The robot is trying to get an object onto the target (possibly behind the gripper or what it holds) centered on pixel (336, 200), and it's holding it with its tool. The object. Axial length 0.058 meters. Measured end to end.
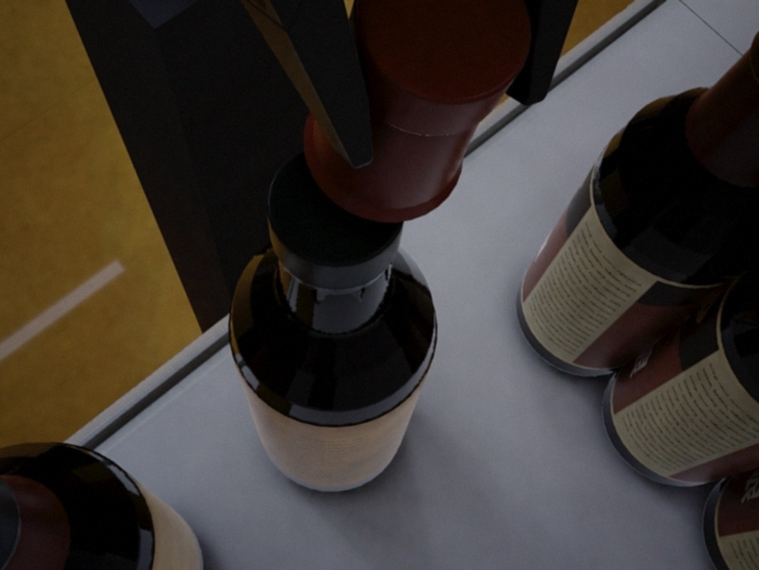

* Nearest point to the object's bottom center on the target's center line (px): (337, 187)
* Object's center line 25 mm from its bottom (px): (407, 100)
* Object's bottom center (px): (384, 145)
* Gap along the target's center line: 7.1 mm
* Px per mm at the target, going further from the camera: 3.8

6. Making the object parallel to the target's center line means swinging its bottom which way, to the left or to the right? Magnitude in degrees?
Right, 8 degrees

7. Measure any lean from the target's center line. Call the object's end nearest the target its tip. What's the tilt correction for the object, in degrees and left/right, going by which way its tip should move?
8° right

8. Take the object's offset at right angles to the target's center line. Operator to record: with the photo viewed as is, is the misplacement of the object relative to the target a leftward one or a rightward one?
Rightward

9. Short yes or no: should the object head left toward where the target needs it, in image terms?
Yes
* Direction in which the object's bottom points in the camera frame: [-0.19, 0.24, 0.95]
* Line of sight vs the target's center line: 25 degrees

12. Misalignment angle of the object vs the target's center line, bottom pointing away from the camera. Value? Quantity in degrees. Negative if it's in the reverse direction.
6

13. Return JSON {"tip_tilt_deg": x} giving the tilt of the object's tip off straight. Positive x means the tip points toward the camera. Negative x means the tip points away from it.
{"tip_tilt_deg": -6}
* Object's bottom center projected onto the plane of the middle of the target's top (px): (383, 159)

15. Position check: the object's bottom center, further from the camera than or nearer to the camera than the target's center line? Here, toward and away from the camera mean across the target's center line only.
Further
